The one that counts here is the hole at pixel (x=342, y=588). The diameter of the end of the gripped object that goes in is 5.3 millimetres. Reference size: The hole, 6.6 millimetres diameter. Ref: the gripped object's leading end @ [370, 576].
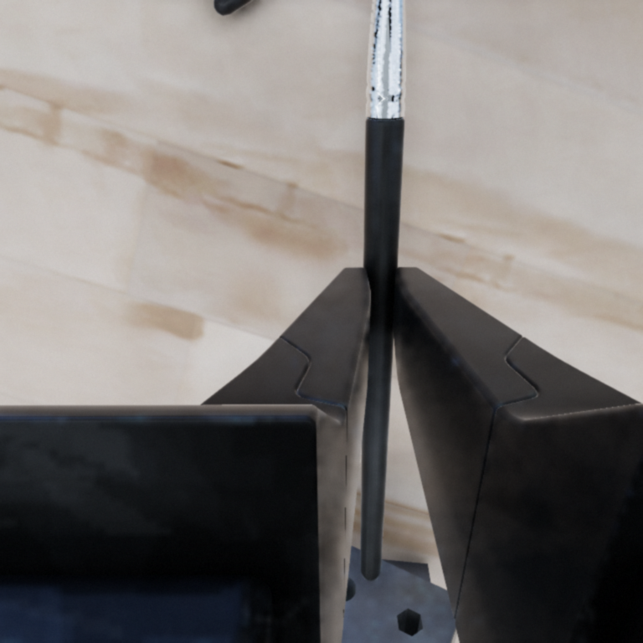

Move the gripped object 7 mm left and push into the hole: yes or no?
No. Swing the gripped object's tail end 11.1 degrees towards the camera, pivoting on its leading end. Then make that move, and slide it straight in.
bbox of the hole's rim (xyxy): [329, 576, 356, 601]
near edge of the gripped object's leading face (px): [370, 584]
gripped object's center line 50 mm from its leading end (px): [375, 404]
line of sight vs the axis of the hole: 27.8 degrees
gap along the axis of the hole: 7 mm
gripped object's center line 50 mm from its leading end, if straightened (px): [379, 437]
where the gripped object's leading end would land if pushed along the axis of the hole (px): [369, 591]
